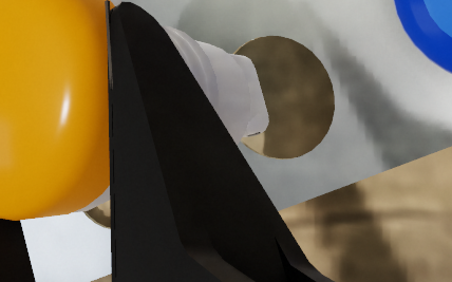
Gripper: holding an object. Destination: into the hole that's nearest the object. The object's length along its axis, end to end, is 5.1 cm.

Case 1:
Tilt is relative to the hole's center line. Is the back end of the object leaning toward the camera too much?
No
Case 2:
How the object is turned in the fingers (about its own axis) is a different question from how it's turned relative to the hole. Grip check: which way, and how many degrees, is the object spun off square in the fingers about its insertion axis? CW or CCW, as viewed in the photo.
CW 11°
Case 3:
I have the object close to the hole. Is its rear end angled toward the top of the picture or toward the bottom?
Top
